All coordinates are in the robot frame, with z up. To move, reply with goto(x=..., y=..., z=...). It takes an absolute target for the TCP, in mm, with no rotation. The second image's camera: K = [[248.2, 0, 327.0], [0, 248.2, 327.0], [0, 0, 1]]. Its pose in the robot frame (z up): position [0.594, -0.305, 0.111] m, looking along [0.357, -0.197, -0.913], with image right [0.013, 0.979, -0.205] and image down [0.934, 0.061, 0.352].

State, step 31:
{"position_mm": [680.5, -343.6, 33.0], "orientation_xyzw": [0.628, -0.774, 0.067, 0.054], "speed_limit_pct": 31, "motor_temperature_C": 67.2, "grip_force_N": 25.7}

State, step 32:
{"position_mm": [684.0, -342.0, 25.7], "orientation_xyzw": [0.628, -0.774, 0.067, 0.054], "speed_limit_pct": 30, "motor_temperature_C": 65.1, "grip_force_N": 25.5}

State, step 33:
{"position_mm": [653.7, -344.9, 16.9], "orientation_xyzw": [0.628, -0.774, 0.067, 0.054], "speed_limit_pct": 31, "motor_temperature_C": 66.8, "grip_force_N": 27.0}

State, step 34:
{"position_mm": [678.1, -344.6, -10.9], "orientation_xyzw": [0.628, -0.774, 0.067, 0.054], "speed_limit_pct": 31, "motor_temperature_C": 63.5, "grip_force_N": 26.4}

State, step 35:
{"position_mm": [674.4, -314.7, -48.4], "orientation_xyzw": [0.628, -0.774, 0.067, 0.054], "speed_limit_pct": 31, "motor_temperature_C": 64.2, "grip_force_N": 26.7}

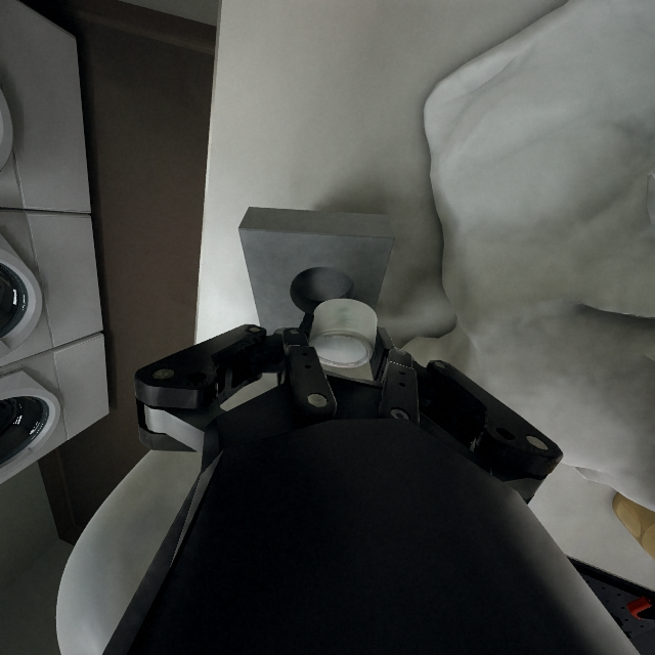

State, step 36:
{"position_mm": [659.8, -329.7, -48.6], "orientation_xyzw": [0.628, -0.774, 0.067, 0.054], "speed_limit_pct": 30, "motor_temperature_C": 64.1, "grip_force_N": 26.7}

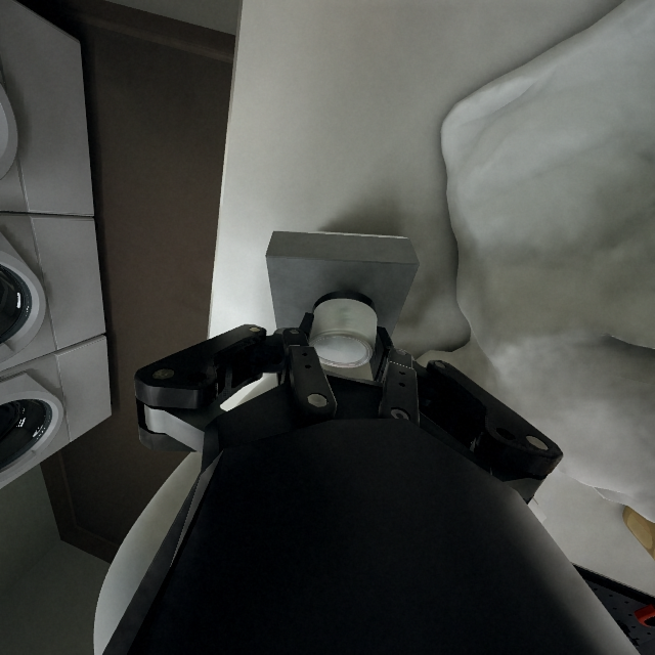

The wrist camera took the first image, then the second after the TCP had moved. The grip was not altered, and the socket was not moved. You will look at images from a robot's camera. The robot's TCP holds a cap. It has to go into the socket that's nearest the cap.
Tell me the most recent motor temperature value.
64.1 C
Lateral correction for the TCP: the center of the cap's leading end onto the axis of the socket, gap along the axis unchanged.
goto(x=659.4, y=-330.3, z=-48.3)
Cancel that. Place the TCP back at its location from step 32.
goto(x=684.0, y=-342.0, z=25.7)
